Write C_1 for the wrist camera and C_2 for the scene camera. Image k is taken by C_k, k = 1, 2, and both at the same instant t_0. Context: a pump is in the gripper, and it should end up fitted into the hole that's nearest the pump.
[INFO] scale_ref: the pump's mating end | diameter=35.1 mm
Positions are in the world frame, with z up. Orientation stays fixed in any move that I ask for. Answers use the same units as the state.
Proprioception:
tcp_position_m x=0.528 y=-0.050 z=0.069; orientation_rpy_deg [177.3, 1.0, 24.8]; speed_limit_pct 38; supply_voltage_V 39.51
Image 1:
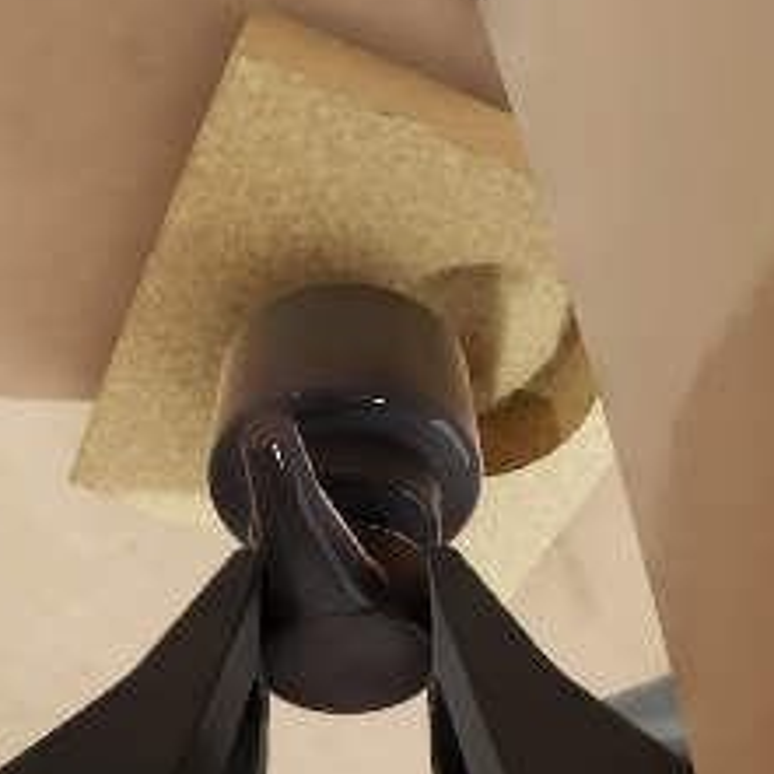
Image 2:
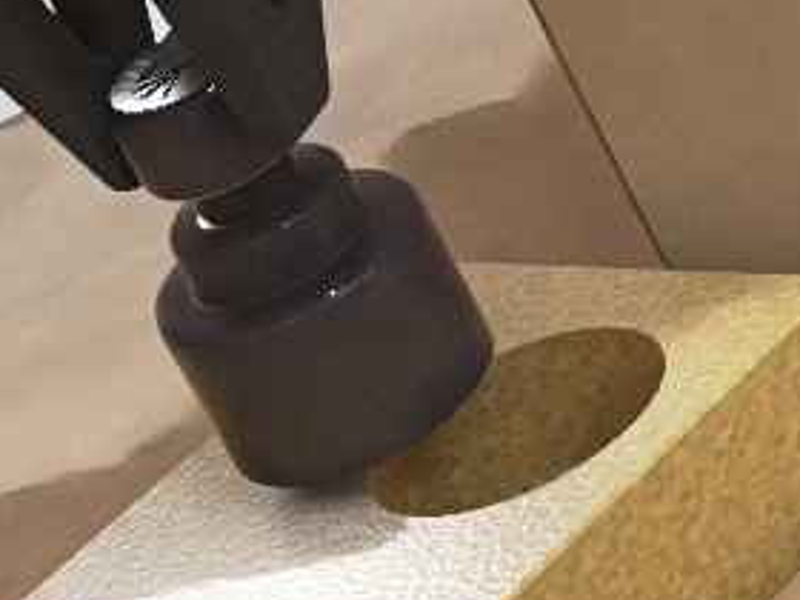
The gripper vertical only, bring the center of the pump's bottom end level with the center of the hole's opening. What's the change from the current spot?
x=0.000 y=0.000 z=-0.006
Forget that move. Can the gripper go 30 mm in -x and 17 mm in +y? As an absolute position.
x=0.498 y=-0.033 z=0.069
